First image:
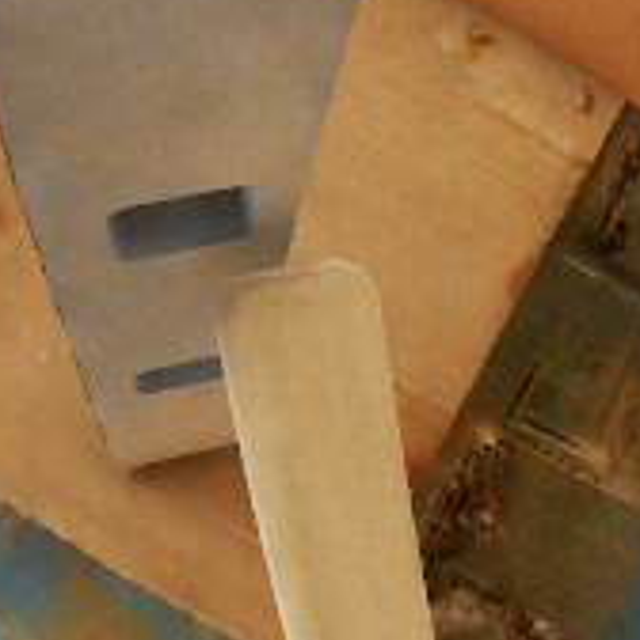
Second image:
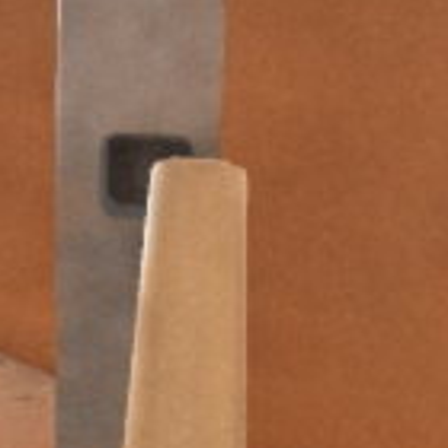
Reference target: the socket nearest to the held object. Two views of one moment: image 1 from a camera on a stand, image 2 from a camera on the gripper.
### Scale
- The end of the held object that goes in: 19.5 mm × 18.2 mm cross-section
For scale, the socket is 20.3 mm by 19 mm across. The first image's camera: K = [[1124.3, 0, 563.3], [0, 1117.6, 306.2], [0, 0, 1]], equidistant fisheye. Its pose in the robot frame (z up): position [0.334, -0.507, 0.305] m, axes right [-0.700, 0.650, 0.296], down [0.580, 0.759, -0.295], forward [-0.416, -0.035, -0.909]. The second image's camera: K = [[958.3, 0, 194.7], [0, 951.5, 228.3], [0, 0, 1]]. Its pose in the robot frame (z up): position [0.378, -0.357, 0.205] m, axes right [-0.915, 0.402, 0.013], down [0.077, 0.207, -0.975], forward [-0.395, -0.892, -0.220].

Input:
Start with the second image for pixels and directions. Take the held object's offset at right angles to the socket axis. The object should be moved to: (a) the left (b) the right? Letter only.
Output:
a
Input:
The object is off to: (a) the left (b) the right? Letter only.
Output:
b
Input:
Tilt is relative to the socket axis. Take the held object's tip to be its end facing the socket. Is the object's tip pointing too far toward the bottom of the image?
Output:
No
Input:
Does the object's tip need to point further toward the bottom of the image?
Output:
Yes
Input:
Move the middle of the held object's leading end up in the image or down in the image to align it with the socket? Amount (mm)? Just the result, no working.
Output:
Up, 1 mm
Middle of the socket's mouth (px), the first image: x=185, y=224
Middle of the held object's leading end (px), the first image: x=287, y=274
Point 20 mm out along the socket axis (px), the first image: x=219, y=373
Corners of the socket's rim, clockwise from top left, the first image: x=103, y=211, x=267, y=180, x=257, y=236, x=112, y=265
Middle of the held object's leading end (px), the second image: x=197, y=188
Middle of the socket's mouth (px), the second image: x=145, y=177
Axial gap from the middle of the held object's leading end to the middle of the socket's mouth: 9 mm
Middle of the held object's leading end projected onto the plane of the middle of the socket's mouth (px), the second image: x=198, y=180
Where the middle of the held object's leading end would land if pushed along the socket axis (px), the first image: x=271, y=209
